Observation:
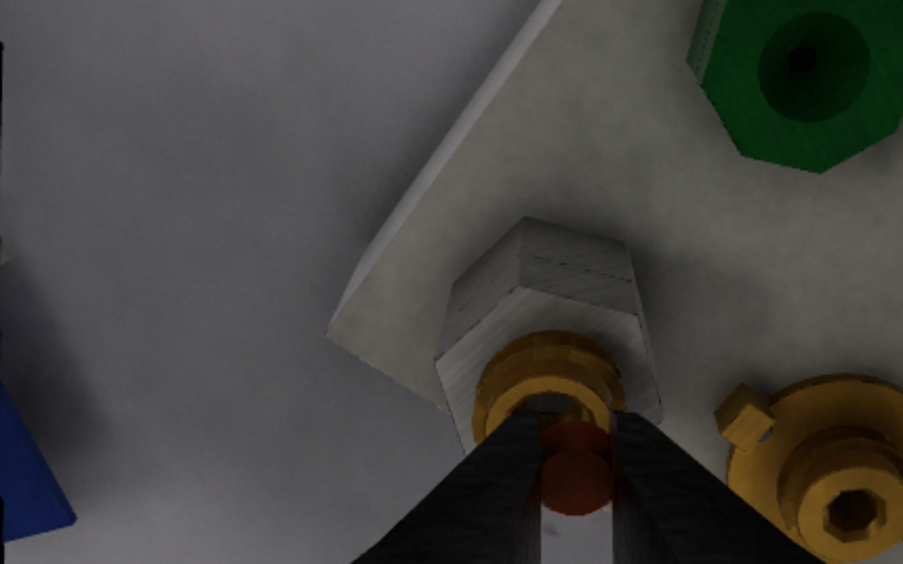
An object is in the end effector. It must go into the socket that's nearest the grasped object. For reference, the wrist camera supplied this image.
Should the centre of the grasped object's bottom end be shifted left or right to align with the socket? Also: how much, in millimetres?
Left, 3.5 mm
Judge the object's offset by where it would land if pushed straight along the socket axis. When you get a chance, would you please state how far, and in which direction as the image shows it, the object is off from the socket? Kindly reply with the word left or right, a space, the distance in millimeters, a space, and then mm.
right 3.5 mm
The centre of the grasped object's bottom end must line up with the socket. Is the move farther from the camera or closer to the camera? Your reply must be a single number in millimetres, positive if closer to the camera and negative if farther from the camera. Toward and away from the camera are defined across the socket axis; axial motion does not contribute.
-5.7
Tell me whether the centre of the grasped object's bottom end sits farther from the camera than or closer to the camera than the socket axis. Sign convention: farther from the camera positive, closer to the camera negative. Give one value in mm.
-5.7
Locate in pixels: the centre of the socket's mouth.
(549,434)
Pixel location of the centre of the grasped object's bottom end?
(574,454)
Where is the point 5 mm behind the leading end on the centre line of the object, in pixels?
(575,474)
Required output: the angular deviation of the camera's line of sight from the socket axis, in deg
32°
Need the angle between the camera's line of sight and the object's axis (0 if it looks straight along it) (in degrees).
32°
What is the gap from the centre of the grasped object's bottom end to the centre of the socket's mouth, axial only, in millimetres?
14.5 mm
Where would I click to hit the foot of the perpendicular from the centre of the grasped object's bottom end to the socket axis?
(549,490)
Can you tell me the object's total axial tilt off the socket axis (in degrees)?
1°
